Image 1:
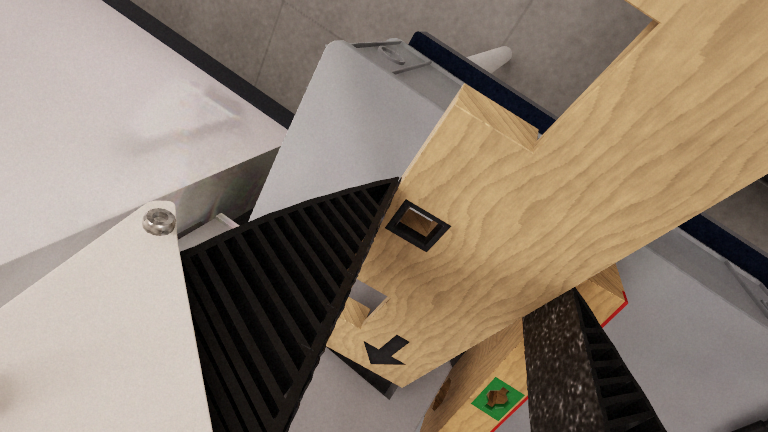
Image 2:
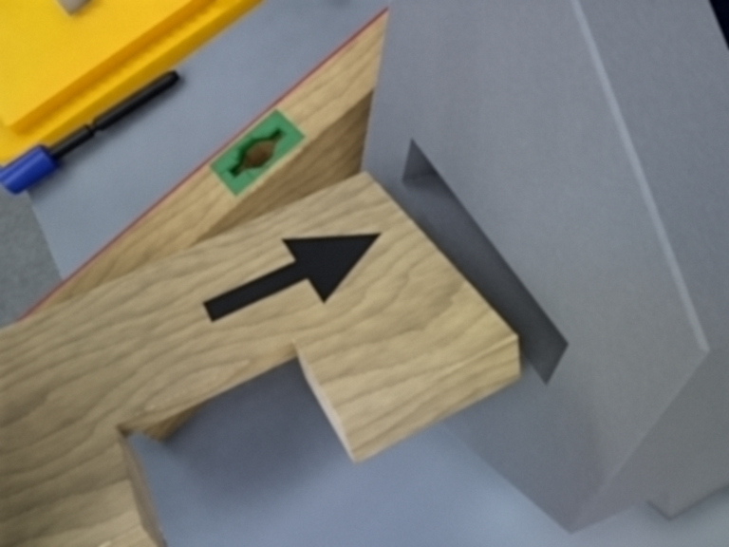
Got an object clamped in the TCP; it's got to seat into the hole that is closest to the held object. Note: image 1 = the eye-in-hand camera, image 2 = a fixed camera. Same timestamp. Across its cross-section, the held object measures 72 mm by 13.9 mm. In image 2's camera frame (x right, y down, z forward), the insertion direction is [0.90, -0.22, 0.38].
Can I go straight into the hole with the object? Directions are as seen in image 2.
No. Tilt the object's rear end 11 deg up in the image and 10 deg closer to the camera, pivoting on its leading end. Roll it 11 deg clockwise, as seen from its rear end. Then push it straight in.
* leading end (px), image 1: x=355, y=350
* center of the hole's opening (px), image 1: x=352, y=352
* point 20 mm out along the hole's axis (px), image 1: x=359, y=349
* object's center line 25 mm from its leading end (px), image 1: x=370, y=336
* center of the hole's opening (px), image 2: x=473, y=251
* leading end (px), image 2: x=434, y=262
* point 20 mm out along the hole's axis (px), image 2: x=402, y=268
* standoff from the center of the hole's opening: 11 mm
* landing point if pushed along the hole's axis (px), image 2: x=473, y=252
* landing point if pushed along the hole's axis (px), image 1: x=352, y=351
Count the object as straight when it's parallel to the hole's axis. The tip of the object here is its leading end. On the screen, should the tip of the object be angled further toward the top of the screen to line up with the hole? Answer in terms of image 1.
Yes
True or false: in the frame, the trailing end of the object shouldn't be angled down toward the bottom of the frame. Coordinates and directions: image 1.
False
